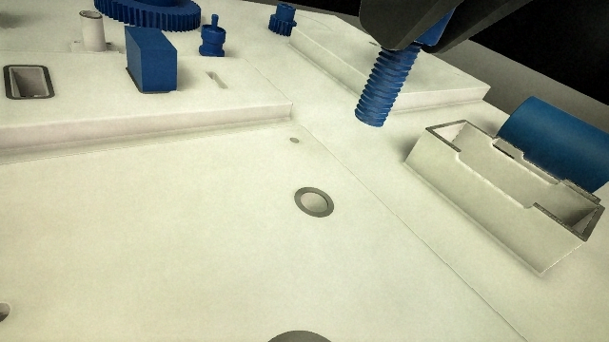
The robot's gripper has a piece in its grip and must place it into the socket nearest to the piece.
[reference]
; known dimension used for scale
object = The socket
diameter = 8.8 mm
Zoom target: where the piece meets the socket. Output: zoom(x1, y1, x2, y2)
zoom(250, 40, 490, 280)
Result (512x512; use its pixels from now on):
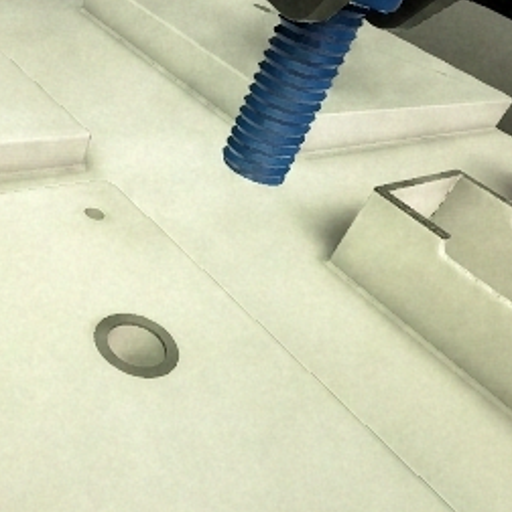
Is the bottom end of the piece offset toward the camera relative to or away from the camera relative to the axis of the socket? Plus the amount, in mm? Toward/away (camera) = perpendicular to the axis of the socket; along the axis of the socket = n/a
away, 3 mm
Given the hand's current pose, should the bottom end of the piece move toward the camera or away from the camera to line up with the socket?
toward
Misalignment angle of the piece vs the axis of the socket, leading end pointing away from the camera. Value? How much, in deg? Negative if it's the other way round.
-2
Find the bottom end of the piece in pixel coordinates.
(252, 167)
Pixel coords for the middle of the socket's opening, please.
(137, 343)
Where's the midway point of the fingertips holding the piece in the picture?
(319, 7)
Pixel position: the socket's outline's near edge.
(127, 363)
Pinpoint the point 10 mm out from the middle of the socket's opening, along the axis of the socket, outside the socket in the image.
(159, 292)
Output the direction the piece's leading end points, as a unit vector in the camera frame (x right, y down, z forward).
[-0.28, 0.77, 0.58]
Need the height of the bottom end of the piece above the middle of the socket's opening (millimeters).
30 mm
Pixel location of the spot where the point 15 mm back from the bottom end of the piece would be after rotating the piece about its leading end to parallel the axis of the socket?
(311, 42)
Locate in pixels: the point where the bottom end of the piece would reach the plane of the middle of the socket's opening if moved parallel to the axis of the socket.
(167, 343)
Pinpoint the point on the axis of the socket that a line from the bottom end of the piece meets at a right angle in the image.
(215, 162)
